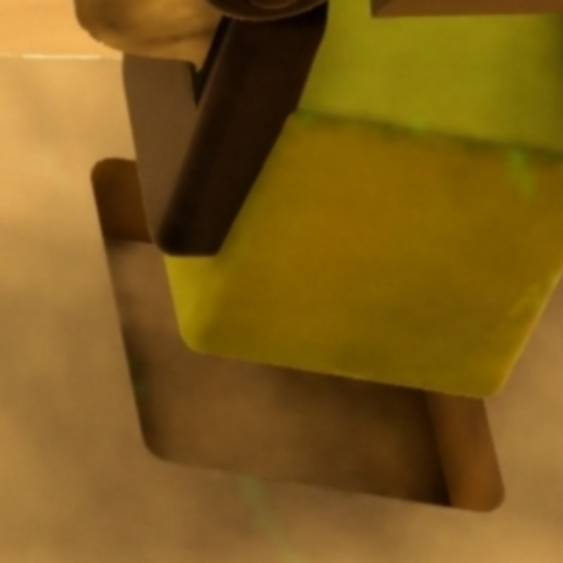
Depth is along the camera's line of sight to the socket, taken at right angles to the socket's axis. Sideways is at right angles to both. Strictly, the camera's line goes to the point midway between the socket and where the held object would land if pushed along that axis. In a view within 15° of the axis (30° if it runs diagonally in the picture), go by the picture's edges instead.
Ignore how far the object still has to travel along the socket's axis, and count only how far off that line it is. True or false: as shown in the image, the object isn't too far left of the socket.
False

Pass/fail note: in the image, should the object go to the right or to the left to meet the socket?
To the right

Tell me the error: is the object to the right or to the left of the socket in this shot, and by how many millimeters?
To the left, 2 millimeters

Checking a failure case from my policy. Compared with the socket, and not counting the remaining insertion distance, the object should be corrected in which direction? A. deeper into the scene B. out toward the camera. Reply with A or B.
B
